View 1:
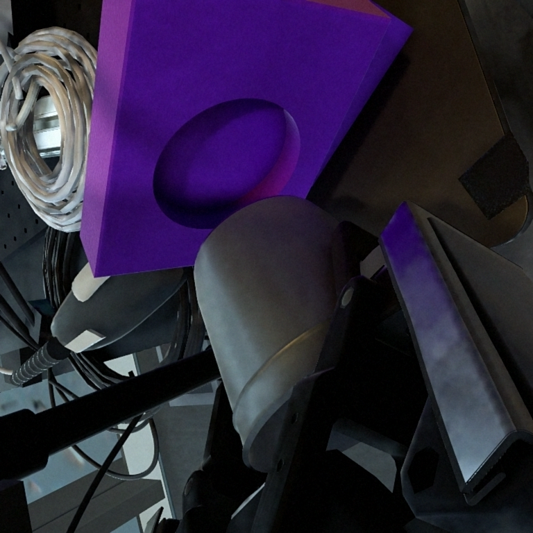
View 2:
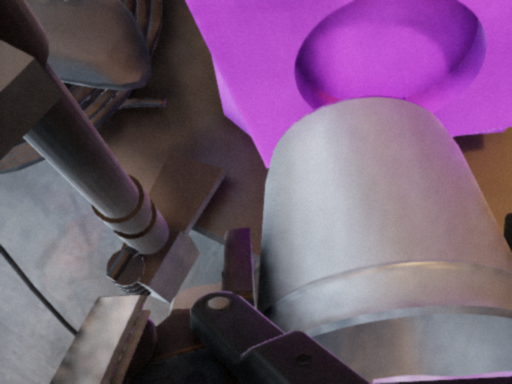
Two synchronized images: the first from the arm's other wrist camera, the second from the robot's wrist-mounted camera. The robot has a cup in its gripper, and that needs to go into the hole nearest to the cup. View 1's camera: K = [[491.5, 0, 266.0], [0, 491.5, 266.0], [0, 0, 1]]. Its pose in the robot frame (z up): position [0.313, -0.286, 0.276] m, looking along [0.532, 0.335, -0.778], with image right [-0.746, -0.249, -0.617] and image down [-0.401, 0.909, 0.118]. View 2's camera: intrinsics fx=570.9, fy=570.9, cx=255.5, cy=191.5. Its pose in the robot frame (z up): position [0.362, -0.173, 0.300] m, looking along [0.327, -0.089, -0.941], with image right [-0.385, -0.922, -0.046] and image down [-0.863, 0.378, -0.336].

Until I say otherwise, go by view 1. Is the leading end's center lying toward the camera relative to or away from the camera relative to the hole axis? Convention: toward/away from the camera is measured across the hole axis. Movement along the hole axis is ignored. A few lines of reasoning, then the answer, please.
View 1: leading end at [260, 251], hole at [230, 170]
View 2: leading end at [357, 155], hole at [387, 67]
Let g be the gap along the axis, d the offset away from view 1's camera, and s the offset to the right in view 1
s ≈ -7.2 mm
In view 1 it looks 32.7 mm out along the axis: 0.72 g + 0.69 d + 0.02 s = 32.7
In view 2 it looks -14.4 mm across the axis (right is positive): -0.77 d + 0.63 s = -14.4
Solving: g = 33.3 mm, d = 12.8 mm
Answer: away

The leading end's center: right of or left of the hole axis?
left

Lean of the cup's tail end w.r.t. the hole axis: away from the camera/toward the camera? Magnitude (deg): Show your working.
If it were straight, the cup would be seen about 56° from end-on
It's seen about 52° from end-on
Its tail end leans 56 - 52 = 4° toward the camera, so its leading end points away from the camera
Answer: toward, 4°
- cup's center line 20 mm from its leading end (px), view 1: [282, 286]
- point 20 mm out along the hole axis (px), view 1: [250, 202]
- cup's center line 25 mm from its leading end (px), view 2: [369, 218]
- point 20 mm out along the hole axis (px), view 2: [395, 110]
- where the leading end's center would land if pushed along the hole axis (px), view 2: [348, 81]
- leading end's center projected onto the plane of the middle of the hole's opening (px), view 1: [227, 197]

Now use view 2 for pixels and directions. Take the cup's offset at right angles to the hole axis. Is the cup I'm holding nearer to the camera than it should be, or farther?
It's farther than it should be.

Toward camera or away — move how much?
3.2 mm toward the camera.
